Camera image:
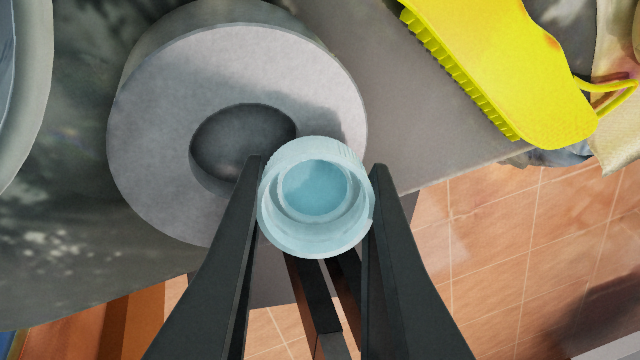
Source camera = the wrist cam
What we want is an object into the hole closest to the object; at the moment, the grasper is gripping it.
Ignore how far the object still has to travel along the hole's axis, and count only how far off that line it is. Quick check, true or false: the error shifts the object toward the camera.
False
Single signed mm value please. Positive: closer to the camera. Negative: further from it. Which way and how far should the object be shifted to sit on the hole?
12.9
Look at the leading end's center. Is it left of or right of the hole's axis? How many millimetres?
15.4 mm right
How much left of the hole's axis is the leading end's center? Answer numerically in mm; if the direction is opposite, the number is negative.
-15.4
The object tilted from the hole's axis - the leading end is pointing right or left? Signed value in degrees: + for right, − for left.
+11
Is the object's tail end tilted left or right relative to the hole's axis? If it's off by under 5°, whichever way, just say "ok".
left
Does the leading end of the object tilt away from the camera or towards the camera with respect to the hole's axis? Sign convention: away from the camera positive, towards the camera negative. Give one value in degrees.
+13
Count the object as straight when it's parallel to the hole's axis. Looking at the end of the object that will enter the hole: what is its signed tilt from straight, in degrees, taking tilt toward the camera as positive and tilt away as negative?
-13°
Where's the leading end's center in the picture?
(314, 182)
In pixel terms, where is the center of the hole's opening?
(248, 155)
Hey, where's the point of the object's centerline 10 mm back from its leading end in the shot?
(315, 198)
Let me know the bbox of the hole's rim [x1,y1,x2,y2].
[188, 102, 303, 200]
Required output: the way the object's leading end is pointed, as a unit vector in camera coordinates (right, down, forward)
[-0.03, -0.42, 0.91]
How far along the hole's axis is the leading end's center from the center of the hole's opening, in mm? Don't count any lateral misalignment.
5.8 mm
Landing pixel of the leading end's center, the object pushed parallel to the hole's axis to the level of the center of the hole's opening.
(309, 172)
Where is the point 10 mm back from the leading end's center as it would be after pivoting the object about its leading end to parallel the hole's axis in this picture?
(323, 203)
